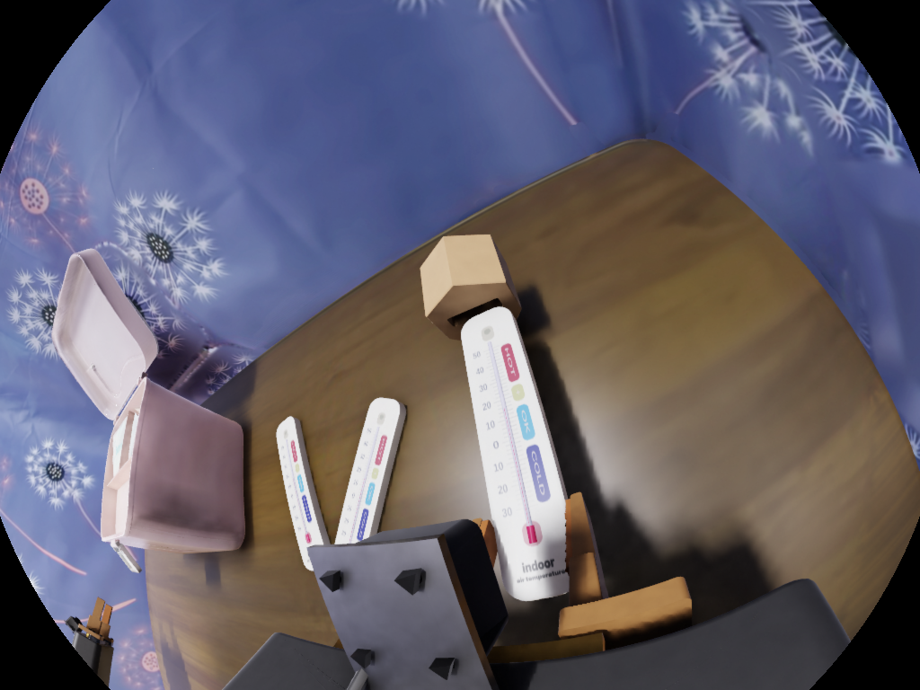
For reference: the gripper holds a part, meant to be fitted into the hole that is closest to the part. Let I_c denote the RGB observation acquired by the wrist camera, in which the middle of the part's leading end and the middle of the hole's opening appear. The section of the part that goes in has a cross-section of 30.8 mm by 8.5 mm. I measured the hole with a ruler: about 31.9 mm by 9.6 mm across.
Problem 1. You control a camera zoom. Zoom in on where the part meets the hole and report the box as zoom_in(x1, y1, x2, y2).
zoom_in(360, 240, 640, 520)
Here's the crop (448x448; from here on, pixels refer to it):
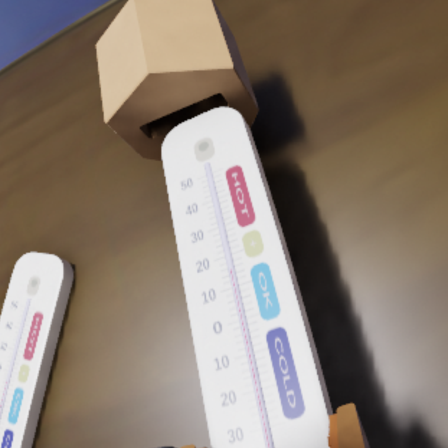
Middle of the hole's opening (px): (184, 116)
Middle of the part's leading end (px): (200, 122)
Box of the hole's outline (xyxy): [138, 92, 230, 139]
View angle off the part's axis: 47 degrees
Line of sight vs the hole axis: 53 degrees
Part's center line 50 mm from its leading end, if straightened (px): (231, 251)
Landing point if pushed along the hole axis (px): (199, 116)

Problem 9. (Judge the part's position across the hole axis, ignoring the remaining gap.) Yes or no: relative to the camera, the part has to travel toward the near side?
Yes

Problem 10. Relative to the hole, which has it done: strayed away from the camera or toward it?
away

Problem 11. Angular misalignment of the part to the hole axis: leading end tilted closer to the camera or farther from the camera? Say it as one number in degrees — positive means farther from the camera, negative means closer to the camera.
7
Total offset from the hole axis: 5 mm
